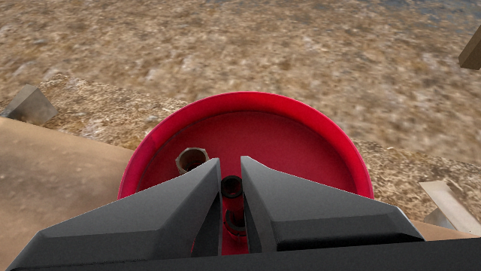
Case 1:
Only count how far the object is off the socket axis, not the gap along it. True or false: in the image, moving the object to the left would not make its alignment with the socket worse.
False
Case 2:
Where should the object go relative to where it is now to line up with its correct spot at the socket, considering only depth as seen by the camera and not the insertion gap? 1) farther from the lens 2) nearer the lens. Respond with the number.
2
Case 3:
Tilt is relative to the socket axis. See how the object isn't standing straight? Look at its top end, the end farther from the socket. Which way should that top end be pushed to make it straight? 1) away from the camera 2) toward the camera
1
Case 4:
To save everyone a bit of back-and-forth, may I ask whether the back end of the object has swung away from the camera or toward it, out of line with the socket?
Toward
